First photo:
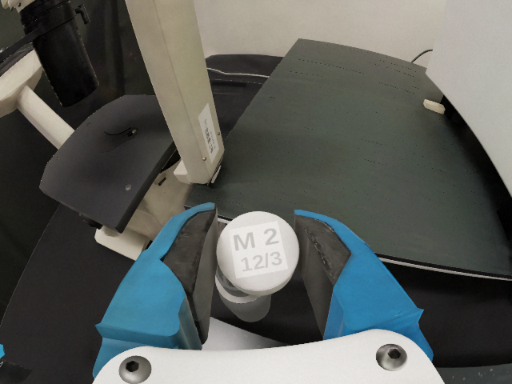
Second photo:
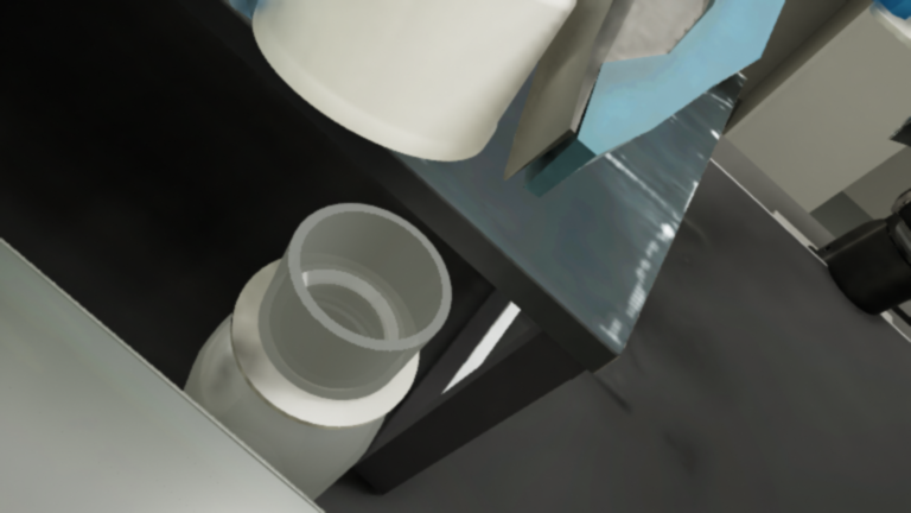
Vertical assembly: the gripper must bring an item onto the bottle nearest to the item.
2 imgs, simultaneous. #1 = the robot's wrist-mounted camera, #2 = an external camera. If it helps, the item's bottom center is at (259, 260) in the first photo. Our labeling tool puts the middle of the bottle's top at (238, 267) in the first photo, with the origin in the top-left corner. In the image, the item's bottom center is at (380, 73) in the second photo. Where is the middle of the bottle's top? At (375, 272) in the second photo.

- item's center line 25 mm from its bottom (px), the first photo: (257, 250)
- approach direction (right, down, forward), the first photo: [0.04, 0.60, 0.80]
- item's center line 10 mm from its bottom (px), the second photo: (408, 19)
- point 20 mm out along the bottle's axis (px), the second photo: (416, 212)
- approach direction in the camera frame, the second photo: [-0.47, 0.55, 0.69]
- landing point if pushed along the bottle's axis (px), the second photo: (313, 208)
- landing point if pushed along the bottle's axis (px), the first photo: (260, 277)
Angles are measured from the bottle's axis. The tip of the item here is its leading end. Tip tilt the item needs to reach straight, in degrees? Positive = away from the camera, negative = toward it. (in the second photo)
+9°
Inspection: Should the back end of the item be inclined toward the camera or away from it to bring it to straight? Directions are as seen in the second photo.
The back end should be inclined 9° toward the camera.
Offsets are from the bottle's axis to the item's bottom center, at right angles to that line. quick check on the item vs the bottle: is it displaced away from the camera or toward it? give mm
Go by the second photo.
away from the camera, 6.5 mm
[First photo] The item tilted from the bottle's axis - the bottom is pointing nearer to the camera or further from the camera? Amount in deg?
further, 9°
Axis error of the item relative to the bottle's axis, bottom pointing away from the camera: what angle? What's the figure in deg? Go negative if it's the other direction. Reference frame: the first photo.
+9
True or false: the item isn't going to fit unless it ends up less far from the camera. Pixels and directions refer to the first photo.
False
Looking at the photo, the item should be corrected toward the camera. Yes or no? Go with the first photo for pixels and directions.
No
